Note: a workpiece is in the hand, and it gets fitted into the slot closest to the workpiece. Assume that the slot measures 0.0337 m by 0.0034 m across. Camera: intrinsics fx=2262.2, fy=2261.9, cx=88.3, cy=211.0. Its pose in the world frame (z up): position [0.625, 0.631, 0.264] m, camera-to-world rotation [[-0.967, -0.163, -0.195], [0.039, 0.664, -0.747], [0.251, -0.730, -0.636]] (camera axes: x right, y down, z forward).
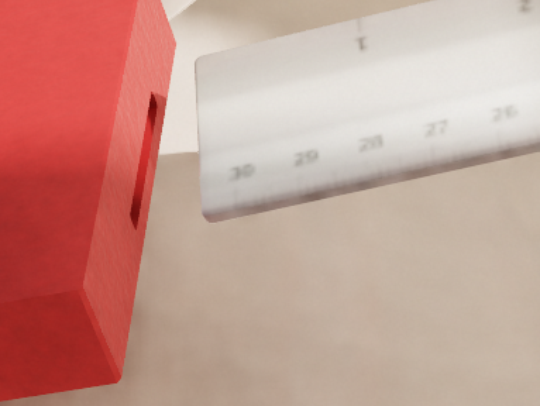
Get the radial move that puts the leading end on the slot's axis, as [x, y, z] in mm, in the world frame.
[-6.0, -8.3, -6.9]

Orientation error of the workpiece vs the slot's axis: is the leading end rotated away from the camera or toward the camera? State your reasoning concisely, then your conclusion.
Leading end at (198,139)
50 mm back along its center line: (518,65)
If it were straight, that would be at (520,79)
The difference has a component of 1.5 px away from the camera
At about 0.68 px/mm, that's 1.5 / 0.68 = 2.2 mm
Its tail end leans asin(2.2 / 50) = 3° that way, so its leading end points toward the camera
=> toward

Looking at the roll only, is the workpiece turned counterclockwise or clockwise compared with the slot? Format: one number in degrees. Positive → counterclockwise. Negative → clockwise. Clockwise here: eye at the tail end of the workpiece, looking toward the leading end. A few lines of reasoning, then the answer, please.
Across its leading end, its midline runs from (194,61) to (202,222)
Matched to the slot, that would run from (201,78) to (195,204)
So it's rolled about 14° counterclockwise
=> 14

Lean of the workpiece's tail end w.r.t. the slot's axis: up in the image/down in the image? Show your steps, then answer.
Leading end at (198,139)
50 mm back along its center line: (518,65)
If it were straight, that would be at (520,79)
The difference has a component of 13.2 px up in the image
At about 6.71 px/mm, that's 13.2 / 6.71 = 2.0 mm
Its tail end leans asin(2.0 / 50) = 2° that way, so its leading end points down in the image
=> up

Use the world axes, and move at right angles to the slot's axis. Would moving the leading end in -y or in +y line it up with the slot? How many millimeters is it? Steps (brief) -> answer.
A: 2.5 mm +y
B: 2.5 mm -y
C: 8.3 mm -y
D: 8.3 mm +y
Move down in the image ≈ 1.4 mm, along [-0.34, 0.64, -0.68]
Move away from the camera ≈ 12.3 mm, along [-0.45, -0.75, -0.48]
y: 1.4 × 0.64 + 12.3 × -0.75 = -8.3 mm
=> C

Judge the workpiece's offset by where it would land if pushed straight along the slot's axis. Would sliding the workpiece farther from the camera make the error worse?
No

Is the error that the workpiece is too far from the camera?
No
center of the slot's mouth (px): (144,158)
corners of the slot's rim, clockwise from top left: (151,89), (157,105), (136,232), (129,216)
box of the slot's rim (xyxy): [129, 89, 157, 232]

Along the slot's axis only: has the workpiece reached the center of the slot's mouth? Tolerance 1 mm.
no
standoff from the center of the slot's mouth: 12.5 mm
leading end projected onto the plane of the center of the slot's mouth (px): (122,153)
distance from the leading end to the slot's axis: 12.4 mm
